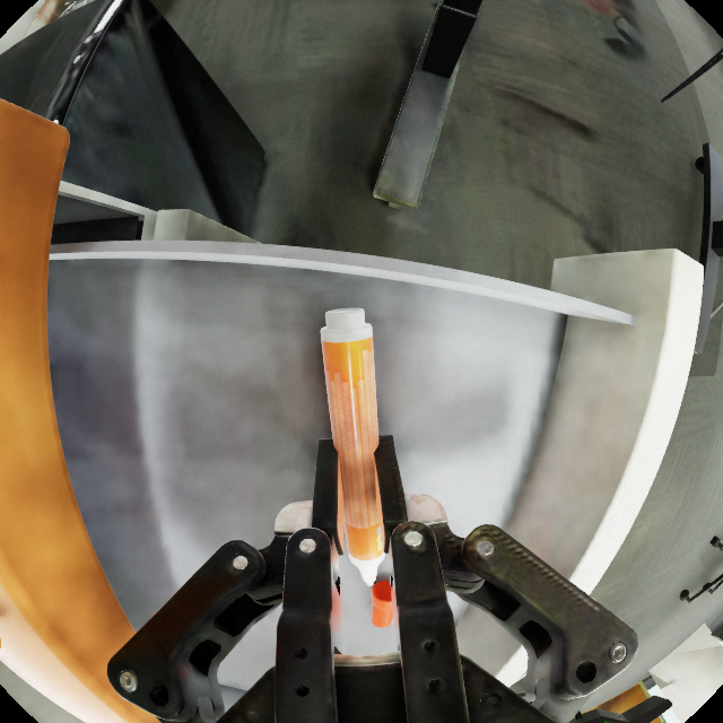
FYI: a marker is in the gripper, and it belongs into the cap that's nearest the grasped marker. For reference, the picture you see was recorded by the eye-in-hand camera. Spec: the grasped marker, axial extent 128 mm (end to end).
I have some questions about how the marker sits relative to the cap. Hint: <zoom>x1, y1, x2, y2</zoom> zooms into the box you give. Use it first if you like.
<zoom>310, 510, 430, 630</zoom>
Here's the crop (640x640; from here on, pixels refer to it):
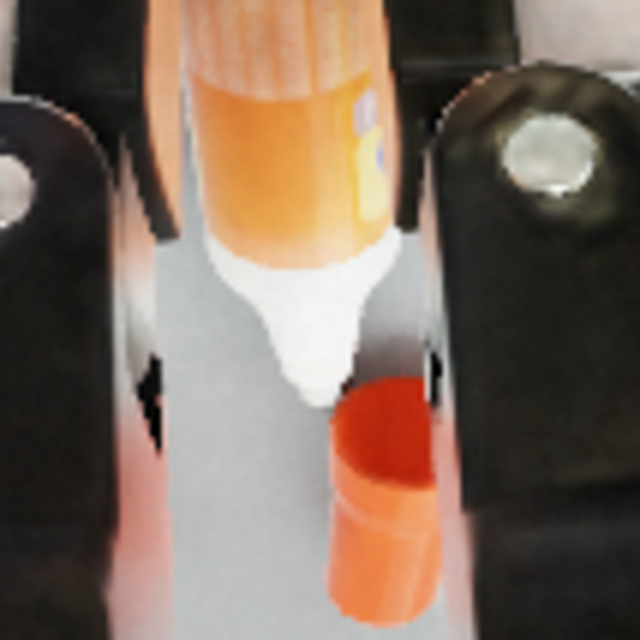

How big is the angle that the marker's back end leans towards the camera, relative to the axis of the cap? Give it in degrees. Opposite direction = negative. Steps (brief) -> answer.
If it were straight, the marker would be seen about 40° from end-on
It's seen about 36° from end-on
Its back end leans 40 - 36 = 4° towards the camera, so its leading end points away from the camera
Answer: 4

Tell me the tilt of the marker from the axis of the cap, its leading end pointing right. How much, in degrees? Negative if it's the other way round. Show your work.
Leading end at (320, 395)
30 mm back along its center line: (299, 188)
If it were straight, that would be at (347, 170)
The difference has a component of 43.8 px left
At about 12.32 px/mm, that's 43.8 / 12.32 = 3.6 mm
Its back end leans asin(3.6 / 30) = 7° that way, so its leading end points right
Answer: 7
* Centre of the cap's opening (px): (409, 431)
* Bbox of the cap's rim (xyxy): [339, 381, 479, 482]
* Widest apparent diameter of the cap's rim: 140 px
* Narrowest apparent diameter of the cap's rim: 101 px
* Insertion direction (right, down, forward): [-0.06, 0.98, 0.21]
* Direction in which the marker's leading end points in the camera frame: [0.07, 0.96, 0.27]
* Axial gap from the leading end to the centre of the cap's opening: 1.7 mm
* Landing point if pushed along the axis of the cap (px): (319, 406)
